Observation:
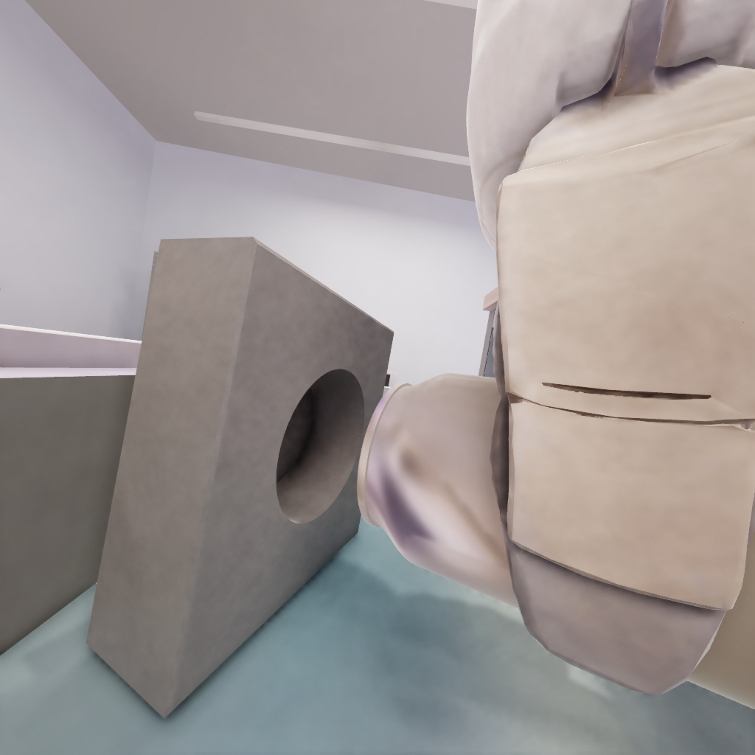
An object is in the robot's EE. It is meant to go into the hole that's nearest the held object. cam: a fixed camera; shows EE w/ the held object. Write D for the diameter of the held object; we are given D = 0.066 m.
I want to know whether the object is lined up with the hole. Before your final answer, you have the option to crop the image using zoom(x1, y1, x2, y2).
zoom(170, 260, 570, 660)
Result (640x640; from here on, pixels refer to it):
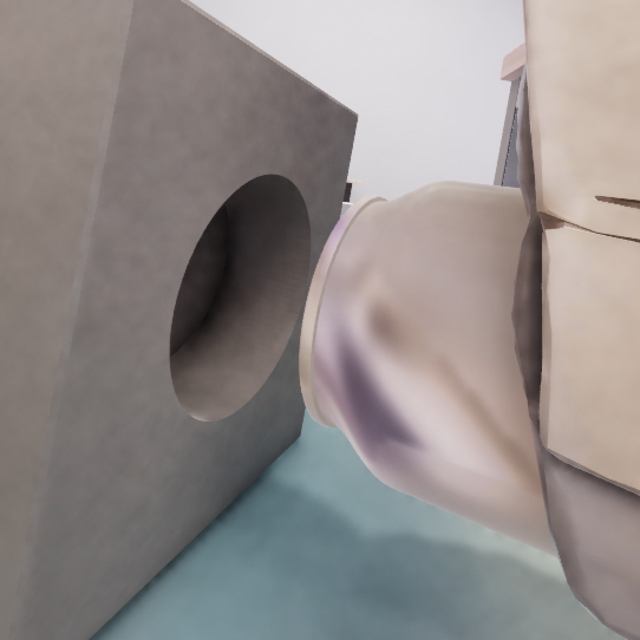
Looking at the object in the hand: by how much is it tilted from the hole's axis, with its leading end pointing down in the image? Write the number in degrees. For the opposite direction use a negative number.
1.1
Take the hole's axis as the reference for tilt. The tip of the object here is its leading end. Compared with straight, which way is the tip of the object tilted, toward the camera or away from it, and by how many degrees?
Away from the camera, 3.9°
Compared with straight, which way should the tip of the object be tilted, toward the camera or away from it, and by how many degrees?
Toward the camera, 3.9°
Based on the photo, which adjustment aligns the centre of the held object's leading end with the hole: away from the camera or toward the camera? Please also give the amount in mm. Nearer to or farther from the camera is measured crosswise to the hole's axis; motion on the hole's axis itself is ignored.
Away, 5.0 mm
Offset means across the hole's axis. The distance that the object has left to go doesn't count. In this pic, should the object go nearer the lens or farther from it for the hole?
Farther
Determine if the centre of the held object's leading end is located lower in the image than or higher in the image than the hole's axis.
Higher
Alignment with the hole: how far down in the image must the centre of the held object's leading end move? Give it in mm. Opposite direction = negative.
4.0
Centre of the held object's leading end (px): (354, 305)
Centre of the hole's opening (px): (256, 293)
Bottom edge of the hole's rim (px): (216, 420)
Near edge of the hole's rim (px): (183, 275)
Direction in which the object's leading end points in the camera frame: [-0.89, -0.12, 0.44]
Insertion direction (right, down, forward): [-0.91, -0.16, 0.38]
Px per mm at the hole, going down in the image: 3.7
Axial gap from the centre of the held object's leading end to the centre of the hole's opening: 29.5 mm
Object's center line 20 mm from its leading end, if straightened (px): (435, 327)
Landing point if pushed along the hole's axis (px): (252, 276)
